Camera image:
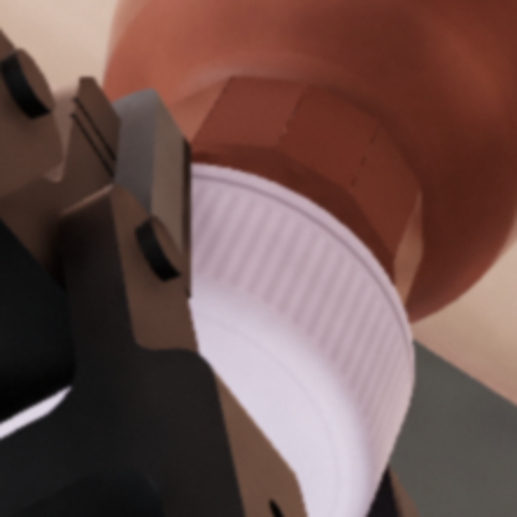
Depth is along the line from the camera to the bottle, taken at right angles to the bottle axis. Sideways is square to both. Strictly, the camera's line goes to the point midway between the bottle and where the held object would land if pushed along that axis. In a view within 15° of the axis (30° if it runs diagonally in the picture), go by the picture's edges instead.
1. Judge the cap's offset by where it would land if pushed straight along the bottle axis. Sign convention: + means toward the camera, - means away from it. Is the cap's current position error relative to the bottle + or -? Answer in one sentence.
The error is +.

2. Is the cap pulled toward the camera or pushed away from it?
pulled

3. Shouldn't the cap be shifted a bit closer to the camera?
No
